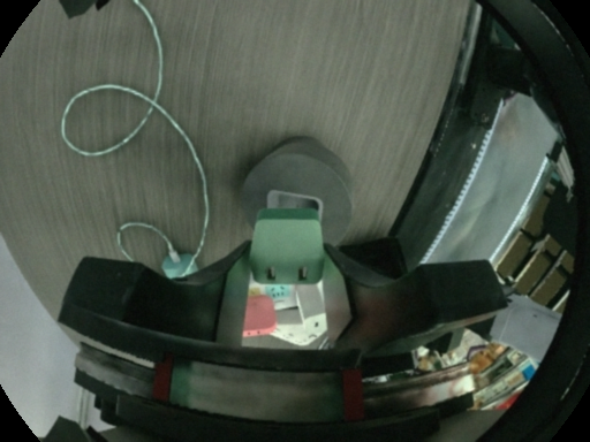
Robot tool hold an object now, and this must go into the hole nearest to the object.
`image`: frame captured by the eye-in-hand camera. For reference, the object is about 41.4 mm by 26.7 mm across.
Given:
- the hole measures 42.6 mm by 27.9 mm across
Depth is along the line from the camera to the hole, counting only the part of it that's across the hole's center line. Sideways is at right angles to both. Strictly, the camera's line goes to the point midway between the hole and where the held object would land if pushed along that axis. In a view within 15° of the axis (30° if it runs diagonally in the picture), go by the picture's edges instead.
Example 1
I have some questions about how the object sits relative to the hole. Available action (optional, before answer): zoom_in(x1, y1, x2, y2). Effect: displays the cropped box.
zoom_in(200, 90, 410, 300)
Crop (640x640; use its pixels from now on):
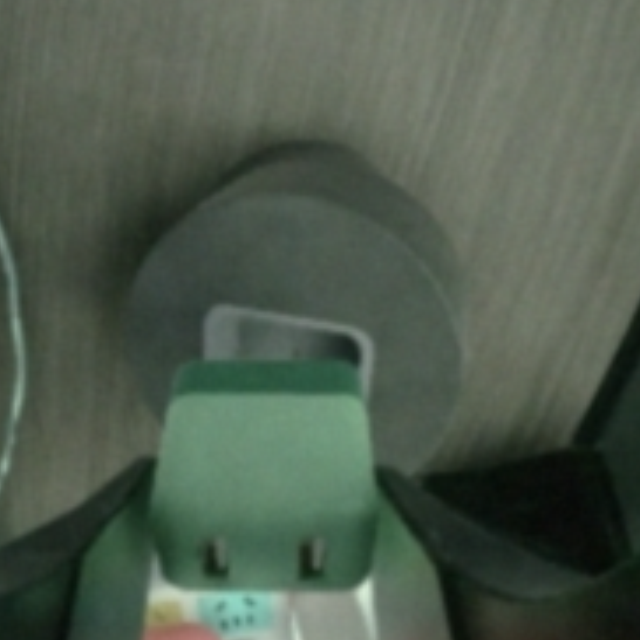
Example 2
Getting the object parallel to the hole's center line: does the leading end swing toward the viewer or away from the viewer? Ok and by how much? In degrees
Away, 1 deg
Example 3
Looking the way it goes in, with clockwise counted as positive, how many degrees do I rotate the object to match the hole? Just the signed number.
+3
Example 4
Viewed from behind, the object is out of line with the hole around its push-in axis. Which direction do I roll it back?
Clockwise
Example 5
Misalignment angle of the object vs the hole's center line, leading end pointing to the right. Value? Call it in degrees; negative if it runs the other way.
-17
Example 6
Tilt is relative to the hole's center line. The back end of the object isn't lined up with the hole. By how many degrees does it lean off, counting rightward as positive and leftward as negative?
+17°
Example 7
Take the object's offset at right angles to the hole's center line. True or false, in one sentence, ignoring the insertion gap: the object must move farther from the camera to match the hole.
True, it must move farther from the camera.
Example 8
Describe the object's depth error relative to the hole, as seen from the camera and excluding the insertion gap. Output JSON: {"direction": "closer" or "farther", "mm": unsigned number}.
{"direction": "closer", "mm": 15}
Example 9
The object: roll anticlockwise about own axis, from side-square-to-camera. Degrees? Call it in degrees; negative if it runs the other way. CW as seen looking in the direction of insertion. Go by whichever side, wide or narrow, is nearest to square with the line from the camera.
2
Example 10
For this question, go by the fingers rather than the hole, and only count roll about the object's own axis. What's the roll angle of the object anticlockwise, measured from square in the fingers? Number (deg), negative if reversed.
1
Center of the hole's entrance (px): [284, 366]
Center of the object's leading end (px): [270, 359]
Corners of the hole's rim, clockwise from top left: [215, 310], [364, 336], [352, 421], [213, 392]
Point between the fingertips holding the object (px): [266, 453]
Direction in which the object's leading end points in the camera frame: [0.00, -0.64, 0.77]
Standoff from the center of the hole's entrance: 23 mm
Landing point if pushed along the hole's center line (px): [293, 319]
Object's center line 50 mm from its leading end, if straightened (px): [196, 481]
